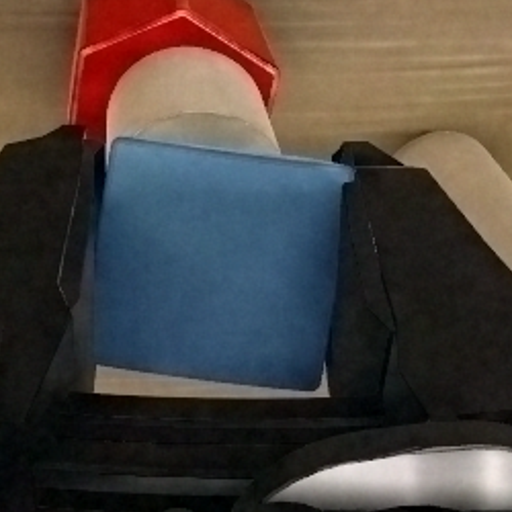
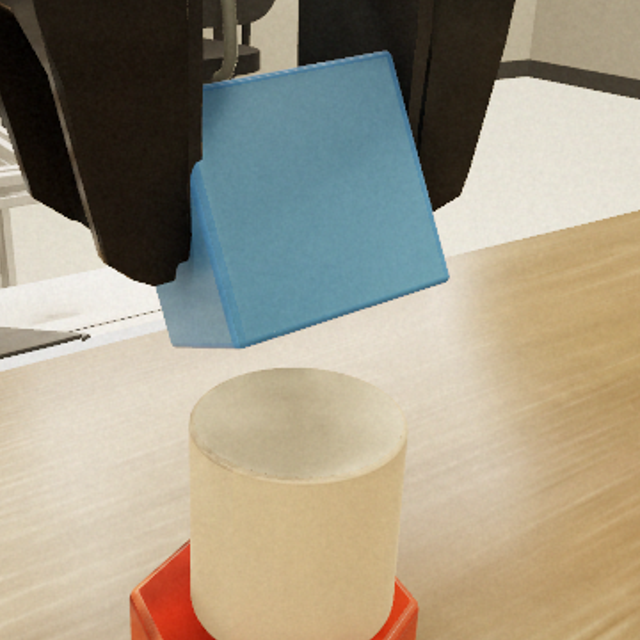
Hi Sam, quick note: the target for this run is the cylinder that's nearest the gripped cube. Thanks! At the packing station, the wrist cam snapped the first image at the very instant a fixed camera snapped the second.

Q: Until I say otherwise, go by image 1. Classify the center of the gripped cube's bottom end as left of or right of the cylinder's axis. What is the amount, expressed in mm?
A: 0.6 mm right

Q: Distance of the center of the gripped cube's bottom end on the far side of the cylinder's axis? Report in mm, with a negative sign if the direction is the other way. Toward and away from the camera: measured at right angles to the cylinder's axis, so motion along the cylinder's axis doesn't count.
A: -0.4

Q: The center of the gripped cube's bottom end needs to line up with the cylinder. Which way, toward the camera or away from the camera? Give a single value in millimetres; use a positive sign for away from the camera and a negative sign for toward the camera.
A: +0.4

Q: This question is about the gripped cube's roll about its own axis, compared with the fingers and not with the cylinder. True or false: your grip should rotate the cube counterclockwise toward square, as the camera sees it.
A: True

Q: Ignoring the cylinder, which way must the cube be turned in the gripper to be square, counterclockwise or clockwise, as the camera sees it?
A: It must be turned counterclockwise in the gripper.

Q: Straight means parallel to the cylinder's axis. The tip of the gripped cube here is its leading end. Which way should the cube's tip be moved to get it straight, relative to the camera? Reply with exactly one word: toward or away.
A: toward
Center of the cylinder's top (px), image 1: (197, 194)
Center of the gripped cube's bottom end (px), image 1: (207, 239)
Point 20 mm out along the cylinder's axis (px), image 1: (207, 263)
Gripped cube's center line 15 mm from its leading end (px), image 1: (210, 253)
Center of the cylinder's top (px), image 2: (298, 416)
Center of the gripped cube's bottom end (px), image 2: (303, 317)
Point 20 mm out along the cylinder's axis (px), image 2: (303, 277)
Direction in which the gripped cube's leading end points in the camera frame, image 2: [0.27, 0.96, 0.06]
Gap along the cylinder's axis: 14.3 mm
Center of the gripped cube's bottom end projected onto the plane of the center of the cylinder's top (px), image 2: (299, 414)
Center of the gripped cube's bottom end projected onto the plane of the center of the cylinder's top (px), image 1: (200, 191)

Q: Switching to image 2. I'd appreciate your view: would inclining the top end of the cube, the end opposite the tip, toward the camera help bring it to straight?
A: Yes
